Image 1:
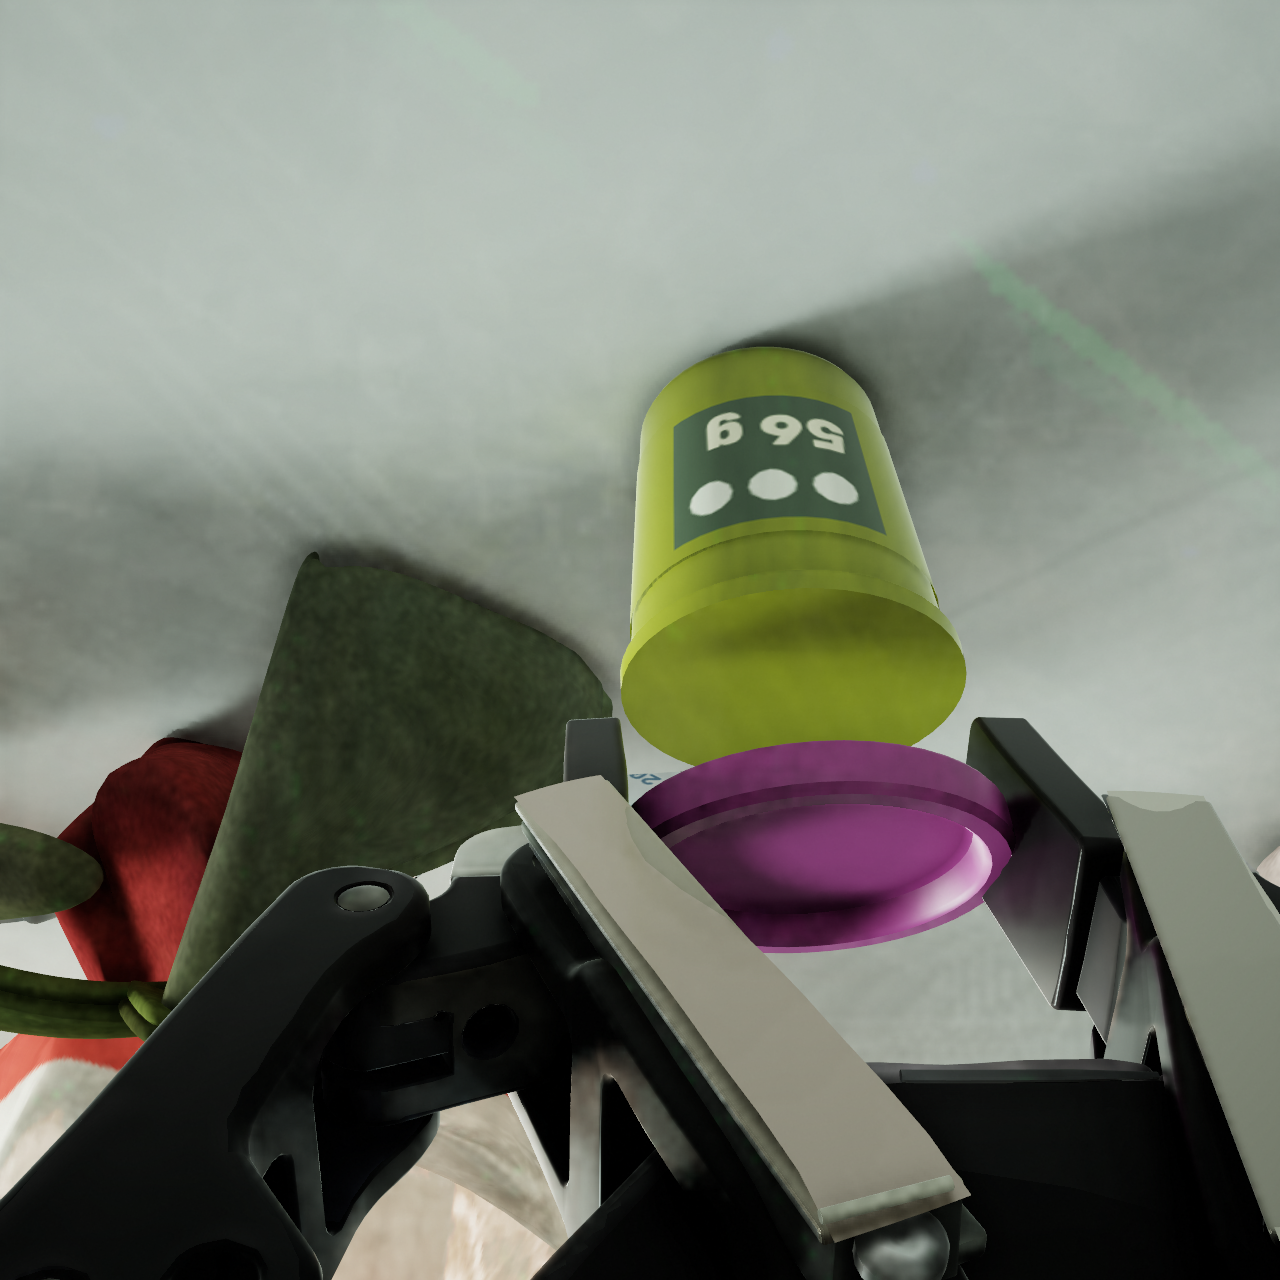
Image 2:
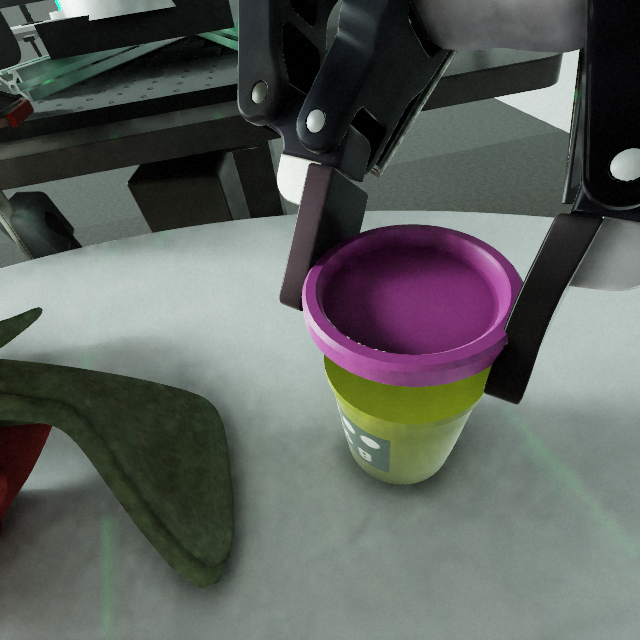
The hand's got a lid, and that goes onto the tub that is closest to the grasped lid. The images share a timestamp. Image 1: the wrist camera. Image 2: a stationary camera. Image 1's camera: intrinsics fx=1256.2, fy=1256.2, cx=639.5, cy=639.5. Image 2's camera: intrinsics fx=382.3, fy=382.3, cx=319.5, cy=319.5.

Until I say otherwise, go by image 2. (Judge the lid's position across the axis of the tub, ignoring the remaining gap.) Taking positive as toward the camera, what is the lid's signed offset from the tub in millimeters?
+2.2 mm
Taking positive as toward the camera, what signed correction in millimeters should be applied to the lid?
-2.2 mm
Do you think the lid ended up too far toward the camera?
Yes
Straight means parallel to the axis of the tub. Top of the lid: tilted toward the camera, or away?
Toward
